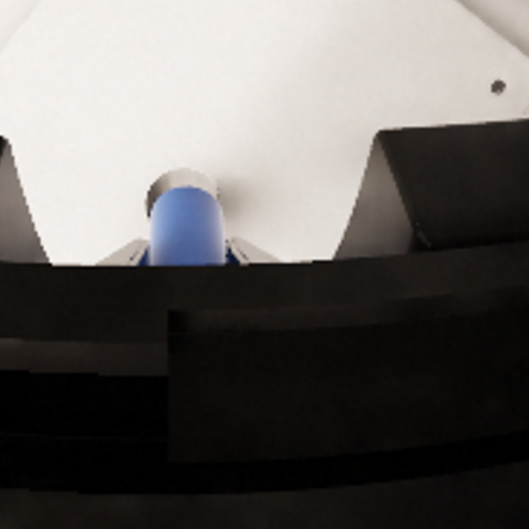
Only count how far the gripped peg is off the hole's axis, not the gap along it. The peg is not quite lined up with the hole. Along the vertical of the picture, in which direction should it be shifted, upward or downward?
Upward

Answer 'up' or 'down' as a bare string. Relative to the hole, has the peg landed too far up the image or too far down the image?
down

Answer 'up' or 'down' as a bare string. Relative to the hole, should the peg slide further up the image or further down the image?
up

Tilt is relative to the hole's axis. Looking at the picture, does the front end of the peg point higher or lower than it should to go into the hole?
higher

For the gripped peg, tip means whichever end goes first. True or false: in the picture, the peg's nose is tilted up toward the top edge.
True

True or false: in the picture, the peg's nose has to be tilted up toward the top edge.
False
